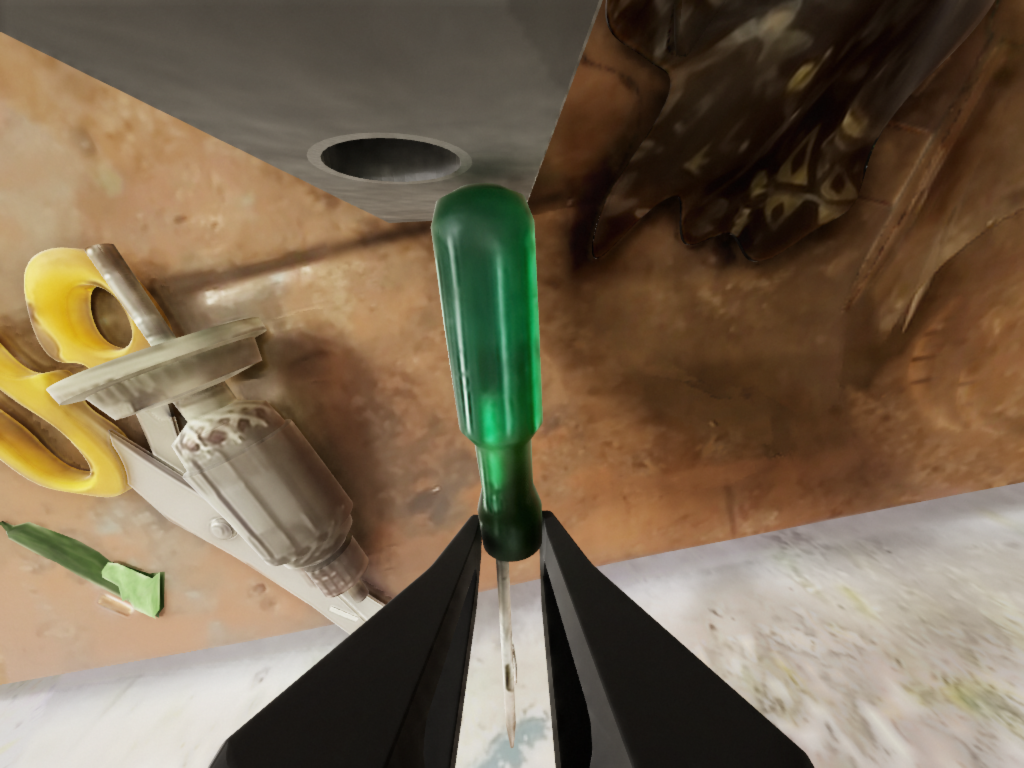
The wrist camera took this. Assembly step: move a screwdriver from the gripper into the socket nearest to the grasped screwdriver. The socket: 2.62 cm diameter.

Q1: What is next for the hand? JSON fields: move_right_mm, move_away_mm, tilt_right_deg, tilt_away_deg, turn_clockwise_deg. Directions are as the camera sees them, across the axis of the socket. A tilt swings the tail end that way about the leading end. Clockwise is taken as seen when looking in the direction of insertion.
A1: {"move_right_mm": -17.0, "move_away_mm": -4.8, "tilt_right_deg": -1, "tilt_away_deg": -1, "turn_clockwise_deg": 0}
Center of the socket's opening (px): [394, 163]
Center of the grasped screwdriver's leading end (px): [479, 186]
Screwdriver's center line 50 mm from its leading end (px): [497, 397]
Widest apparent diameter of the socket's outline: 140 px
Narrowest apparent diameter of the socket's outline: 43 px
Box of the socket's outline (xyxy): [321, 137, 461, 181]
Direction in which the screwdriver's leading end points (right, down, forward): [-0.07, -0.95, -0.31]
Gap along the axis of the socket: 3.1 mm
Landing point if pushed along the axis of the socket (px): [478, 170]
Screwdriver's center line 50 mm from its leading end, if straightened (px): [494, 398]
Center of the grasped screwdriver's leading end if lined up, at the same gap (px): [397, 181]
